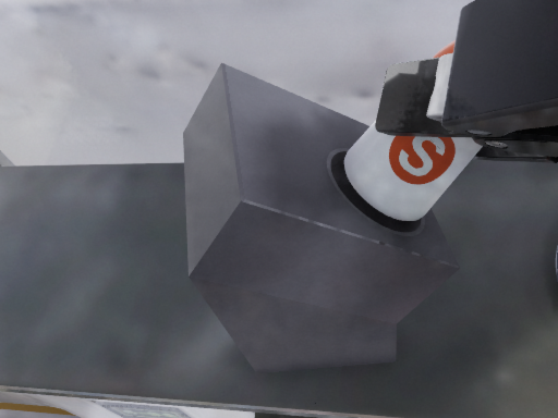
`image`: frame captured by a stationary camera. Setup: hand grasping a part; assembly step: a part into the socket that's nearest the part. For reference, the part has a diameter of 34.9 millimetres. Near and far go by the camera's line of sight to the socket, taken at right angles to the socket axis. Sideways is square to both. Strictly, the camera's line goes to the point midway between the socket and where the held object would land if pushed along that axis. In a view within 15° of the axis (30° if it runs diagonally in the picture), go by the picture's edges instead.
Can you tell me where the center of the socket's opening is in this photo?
[376, 189]
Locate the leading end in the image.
[380, 188]
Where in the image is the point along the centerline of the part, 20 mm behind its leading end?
[416, 147]
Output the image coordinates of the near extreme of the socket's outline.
[359, 209]
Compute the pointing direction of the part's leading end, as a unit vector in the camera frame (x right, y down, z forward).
[-0.50, 0.67, 0.55]
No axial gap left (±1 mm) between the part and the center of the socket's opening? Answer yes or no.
yes
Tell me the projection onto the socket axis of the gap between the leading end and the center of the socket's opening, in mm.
0.6 mm
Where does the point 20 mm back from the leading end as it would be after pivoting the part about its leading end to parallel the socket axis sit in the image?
[416, 148]
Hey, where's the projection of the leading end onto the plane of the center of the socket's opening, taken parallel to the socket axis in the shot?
[379, 189]
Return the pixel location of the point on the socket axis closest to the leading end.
[377, 188]
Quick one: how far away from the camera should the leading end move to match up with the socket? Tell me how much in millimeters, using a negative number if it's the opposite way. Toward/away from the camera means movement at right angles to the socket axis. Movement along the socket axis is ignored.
-1.6
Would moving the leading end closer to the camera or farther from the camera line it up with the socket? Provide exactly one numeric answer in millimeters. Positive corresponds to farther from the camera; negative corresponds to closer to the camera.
-1.6
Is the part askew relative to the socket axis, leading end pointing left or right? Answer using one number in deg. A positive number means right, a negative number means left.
0
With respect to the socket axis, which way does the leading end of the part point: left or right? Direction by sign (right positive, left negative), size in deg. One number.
0
